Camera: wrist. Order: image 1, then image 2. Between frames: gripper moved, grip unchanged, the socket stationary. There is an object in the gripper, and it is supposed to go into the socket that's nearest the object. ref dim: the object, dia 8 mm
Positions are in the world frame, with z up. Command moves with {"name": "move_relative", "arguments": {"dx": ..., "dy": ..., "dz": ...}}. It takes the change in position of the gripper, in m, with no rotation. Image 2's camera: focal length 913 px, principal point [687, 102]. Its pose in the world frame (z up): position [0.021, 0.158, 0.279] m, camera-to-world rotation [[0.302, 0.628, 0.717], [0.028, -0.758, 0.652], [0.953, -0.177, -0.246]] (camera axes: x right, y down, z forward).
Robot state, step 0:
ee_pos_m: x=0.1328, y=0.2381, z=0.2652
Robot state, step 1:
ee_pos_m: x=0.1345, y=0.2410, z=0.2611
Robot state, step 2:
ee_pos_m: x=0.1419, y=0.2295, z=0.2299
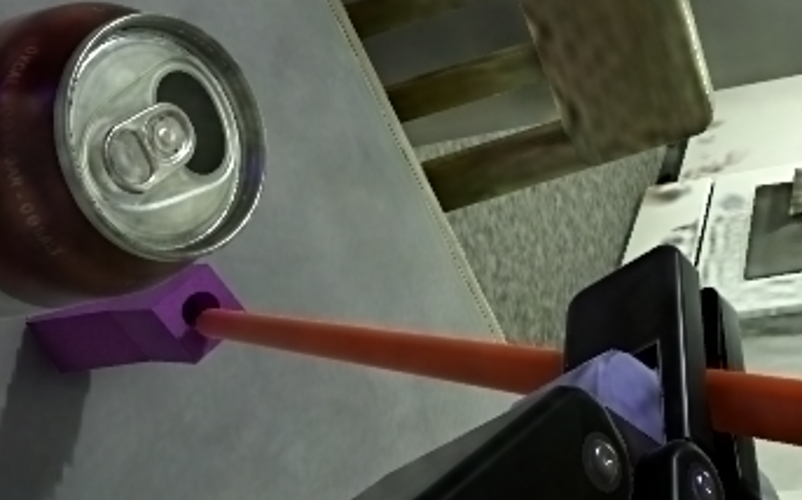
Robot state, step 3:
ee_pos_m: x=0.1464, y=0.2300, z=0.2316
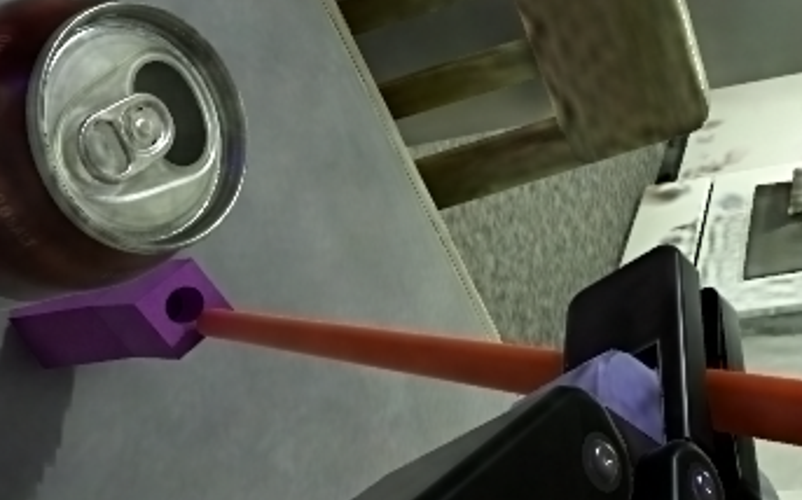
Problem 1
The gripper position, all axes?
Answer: x=0.1464, y=0.2300, z=0.2316

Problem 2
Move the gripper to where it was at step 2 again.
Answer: {"name": "move_relative", "arguments": {"dx": -0.0045, "dy": -0.0005, "dz": -0.0017}}

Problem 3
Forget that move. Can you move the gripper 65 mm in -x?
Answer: {"name": "move_relative", "arguments": {"dx": -0.0650, "dy": 0.0000, "dz": 0.0000}}
